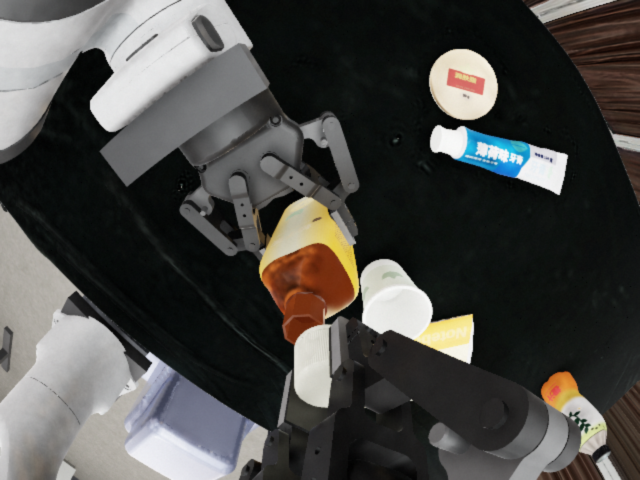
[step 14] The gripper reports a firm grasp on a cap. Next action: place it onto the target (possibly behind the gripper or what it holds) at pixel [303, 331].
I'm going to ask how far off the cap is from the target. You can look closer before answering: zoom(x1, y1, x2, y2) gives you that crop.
zoom(250, 270, 400, 420)
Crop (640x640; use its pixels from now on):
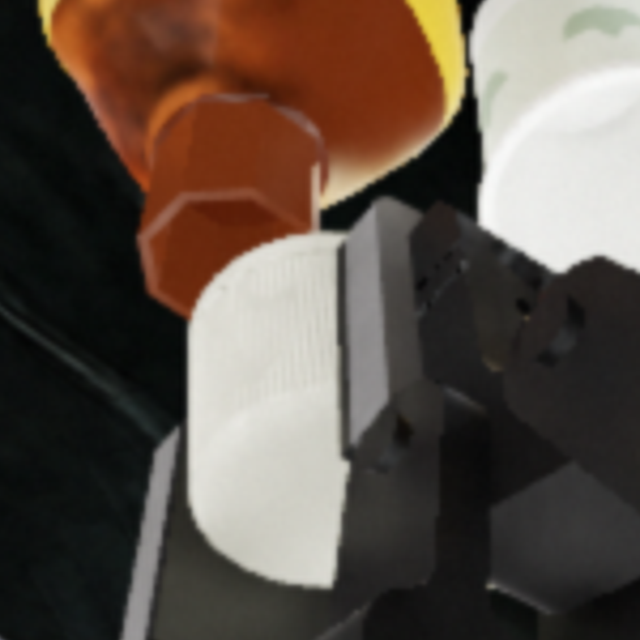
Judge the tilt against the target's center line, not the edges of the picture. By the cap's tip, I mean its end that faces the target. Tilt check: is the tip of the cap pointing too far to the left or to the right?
left
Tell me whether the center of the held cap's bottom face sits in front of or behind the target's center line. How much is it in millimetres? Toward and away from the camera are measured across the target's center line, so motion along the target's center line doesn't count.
5.2 mm in front
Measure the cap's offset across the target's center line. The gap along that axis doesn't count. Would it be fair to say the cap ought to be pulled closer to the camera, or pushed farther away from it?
pushed
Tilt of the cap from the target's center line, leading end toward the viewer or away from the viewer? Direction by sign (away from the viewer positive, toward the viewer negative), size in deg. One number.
1
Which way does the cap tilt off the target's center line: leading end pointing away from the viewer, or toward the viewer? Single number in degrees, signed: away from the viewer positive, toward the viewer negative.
1
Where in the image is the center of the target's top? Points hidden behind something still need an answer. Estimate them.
[228, 261]
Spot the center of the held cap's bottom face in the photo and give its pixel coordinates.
[320, 337]
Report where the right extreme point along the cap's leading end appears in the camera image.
[449, 337]
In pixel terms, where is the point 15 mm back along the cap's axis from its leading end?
[330, 427]
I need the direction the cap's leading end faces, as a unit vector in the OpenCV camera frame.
[-0.06, -0.34, 0.94]
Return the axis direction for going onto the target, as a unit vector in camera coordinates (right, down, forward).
[0.02, -0.35, 0.94]
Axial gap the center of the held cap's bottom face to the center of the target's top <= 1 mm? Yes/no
no
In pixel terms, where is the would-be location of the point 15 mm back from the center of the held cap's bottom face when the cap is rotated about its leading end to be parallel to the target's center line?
[318, 428]
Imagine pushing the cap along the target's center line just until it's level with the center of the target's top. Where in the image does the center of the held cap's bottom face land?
[322, 233]
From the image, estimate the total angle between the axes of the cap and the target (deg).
5
